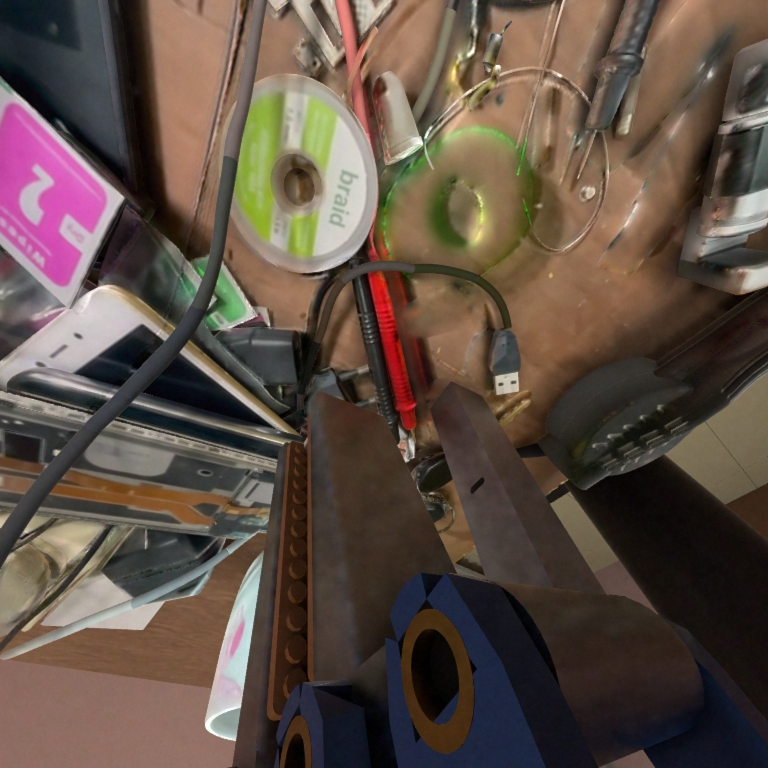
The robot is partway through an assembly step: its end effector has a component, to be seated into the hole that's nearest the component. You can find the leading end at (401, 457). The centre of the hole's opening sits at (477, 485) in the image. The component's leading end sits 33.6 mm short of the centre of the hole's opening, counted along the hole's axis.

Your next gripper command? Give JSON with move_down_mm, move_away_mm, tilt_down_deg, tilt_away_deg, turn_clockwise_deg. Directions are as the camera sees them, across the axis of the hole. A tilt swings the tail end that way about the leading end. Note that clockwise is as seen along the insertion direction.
{"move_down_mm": 0.2, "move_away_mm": 2.9, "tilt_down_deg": -8, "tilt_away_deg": 11, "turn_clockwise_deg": 9}
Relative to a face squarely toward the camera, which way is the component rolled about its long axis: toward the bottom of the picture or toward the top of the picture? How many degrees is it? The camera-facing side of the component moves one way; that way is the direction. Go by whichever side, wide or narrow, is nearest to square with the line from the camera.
35 degrees down
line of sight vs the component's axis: 54 degrees
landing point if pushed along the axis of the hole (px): (482, 487)
